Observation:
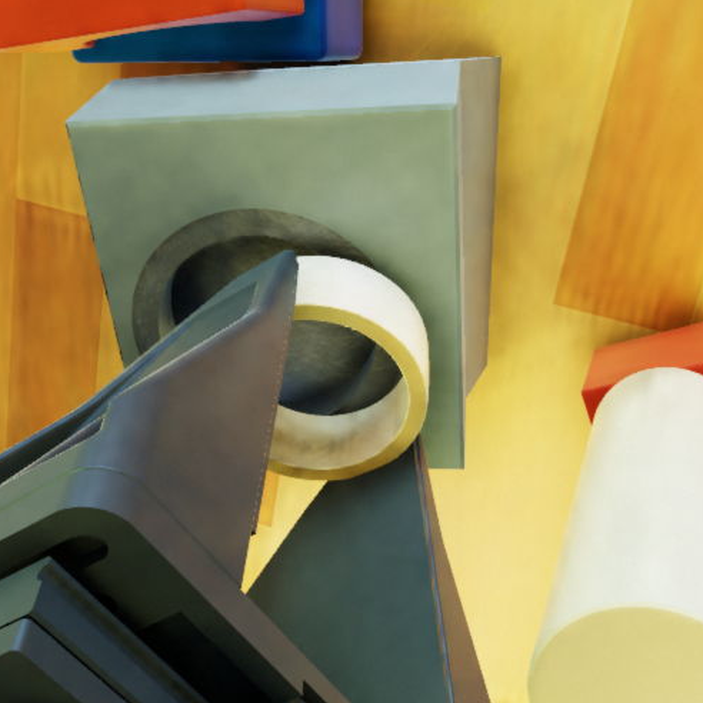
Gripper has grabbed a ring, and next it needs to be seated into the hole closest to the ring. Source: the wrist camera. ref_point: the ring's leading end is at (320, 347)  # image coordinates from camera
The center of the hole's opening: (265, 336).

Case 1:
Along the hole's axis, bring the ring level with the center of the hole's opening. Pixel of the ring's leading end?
(322, 339)
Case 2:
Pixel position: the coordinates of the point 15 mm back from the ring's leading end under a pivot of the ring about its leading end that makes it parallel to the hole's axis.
(308, 392)
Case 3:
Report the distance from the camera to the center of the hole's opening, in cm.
18.2 cm
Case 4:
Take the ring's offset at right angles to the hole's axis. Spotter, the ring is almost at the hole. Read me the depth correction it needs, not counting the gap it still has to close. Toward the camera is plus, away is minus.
-3.4 mm
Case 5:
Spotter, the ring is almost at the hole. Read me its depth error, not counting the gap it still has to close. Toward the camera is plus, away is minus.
+3.4 mm
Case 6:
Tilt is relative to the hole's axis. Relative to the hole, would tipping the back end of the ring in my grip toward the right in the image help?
No
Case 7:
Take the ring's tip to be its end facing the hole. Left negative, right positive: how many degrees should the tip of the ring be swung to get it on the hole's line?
4°
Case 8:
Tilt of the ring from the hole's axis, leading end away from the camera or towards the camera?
Towards
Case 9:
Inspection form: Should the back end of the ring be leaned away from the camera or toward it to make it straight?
The back end should be leaned 4° toward the camera.
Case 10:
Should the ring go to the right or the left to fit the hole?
It should go to the left.
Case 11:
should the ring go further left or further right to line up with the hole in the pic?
further left
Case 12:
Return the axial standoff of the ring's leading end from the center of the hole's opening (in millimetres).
3.0 mm
